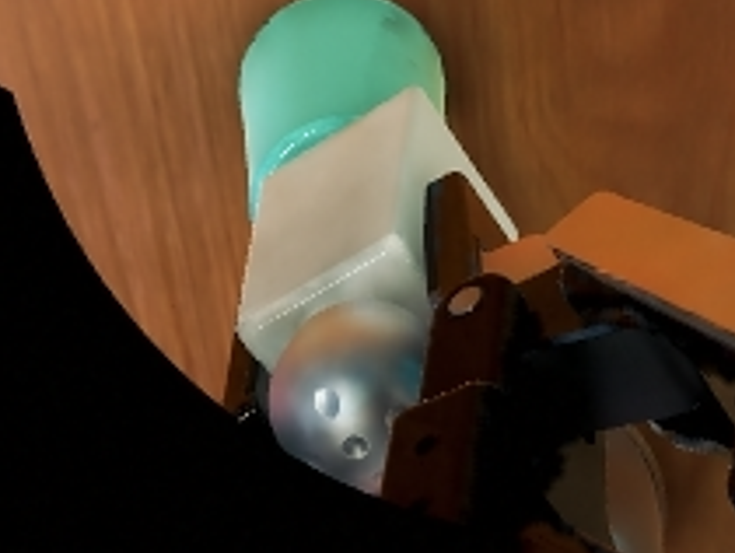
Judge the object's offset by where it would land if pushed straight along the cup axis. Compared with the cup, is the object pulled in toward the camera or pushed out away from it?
Pulled in

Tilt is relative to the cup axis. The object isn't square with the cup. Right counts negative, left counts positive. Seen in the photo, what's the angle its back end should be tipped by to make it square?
-7°

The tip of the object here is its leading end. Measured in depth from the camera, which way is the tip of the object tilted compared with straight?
Away from the camera

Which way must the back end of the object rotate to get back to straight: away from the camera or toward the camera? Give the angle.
Away from the camera, 3°

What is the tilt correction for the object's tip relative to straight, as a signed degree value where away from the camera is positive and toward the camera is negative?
-3°

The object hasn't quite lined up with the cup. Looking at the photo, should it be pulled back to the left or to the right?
It should be pulled back to the left.
